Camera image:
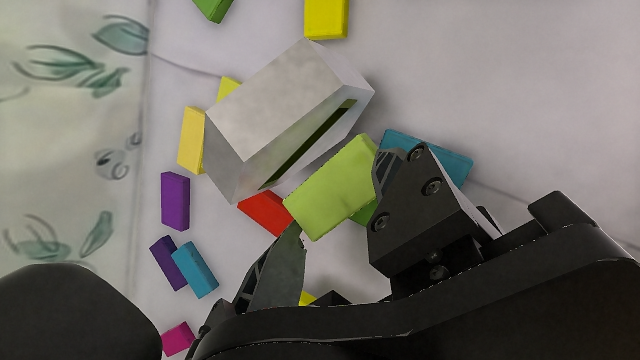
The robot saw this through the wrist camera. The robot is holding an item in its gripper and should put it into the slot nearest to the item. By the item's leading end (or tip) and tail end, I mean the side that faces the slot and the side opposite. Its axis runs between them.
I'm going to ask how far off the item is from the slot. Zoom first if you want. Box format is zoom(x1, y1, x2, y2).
zoom(210, 70, 380, 240)
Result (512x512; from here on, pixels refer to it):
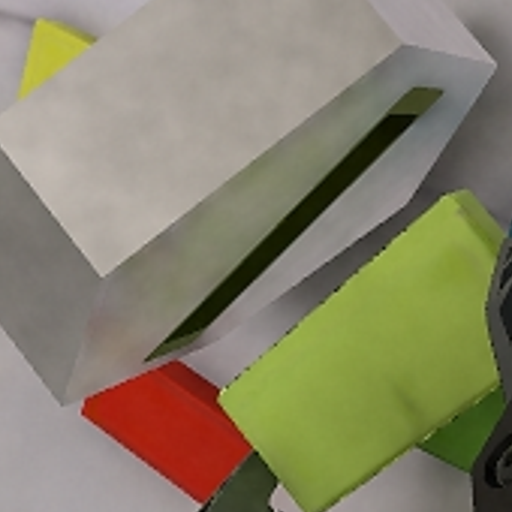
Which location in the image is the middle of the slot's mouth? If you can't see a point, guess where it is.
[284, 235]
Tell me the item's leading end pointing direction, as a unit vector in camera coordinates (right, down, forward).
[-0.62, -0.78, 0.08]
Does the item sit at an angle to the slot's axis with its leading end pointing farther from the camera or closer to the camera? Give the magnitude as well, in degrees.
closer, 2°
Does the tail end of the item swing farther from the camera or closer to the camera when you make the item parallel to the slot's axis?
closer
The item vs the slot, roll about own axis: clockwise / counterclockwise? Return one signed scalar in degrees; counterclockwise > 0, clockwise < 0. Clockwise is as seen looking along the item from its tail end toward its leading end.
-1
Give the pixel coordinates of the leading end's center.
[333, 296]
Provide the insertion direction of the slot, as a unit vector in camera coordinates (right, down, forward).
[-0.62, -0.78, 0.10]
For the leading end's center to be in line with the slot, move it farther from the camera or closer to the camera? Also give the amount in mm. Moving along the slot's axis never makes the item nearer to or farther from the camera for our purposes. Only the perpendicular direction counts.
Can't tell exactly from this view: somewhere between 2.0 mm closer and 9.0 mm farther. A closer look or another angle would help.
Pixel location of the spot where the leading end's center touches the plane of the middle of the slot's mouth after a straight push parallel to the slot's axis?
[281, 233]
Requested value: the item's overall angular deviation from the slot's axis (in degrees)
2°
